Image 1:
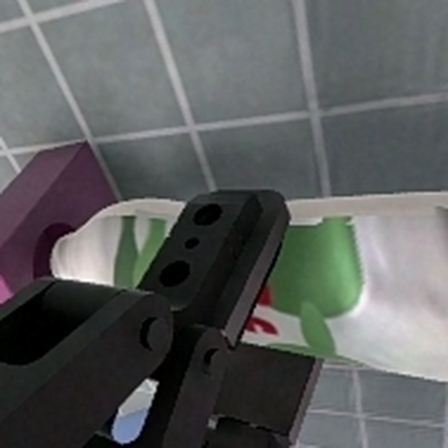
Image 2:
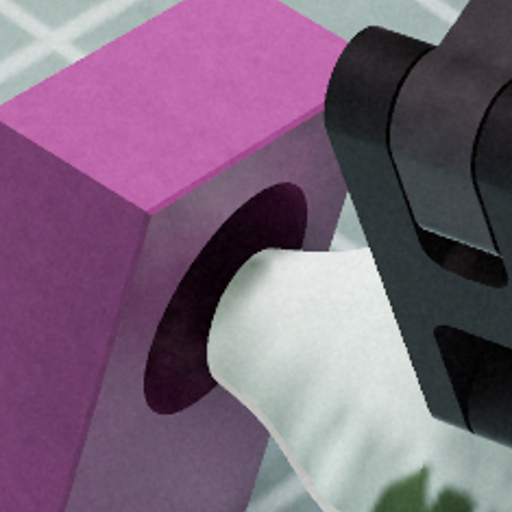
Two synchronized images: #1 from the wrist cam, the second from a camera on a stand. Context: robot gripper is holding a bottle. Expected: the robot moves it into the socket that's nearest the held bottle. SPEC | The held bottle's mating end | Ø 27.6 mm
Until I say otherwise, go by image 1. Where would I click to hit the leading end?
x=68, y=260

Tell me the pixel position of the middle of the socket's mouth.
x=63, y=269

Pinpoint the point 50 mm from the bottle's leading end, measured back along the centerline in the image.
x=198, y=268

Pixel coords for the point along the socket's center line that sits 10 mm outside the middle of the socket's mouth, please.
x=88, y=267

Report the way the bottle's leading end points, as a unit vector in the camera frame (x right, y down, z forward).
[-0.77, -0.02, 0.64]

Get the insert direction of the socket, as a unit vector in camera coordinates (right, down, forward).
[-0.85, 0.09, 0.53]

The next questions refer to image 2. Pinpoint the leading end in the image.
x=243, y=314

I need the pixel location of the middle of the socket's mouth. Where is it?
x=226, y=299

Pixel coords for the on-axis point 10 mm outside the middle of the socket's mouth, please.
x=295, y=341

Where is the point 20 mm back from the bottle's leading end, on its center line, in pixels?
x=386, y=374

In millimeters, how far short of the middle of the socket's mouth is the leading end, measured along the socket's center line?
2 mm

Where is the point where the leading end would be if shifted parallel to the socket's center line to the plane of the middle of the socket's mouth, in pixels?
x=231, y=307

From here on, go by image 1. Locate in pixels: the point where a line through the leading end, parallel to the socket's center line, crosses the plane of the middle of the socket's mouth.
x=63, y=260

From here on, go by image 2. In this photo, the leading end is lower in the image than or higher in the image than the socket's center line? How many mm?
0 mm

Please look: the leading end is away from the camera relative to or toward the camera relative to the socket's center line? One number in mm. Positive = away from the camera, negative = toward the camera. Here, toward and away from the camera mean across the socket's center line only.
3

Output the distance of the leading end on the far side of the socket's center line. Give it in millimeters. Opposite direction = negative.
3

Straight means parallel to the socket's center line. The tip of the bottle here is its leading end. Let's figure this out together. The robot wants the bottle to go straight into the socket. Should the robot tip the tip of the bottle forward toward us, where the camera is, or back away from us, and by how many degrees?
Forward toward us, 6.1 degrees.

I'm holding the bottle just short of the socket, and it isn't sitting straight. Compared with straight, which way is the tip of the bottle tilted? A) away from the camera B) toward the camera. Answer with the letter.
A

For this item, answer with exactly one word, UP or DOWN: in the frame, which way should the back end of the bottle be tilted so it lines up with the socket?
DOWN

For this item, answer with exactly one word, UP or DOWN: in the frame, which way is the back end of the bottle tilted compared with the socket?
UP

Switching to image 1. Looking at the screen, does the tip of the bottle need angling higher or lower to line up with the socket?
Lower
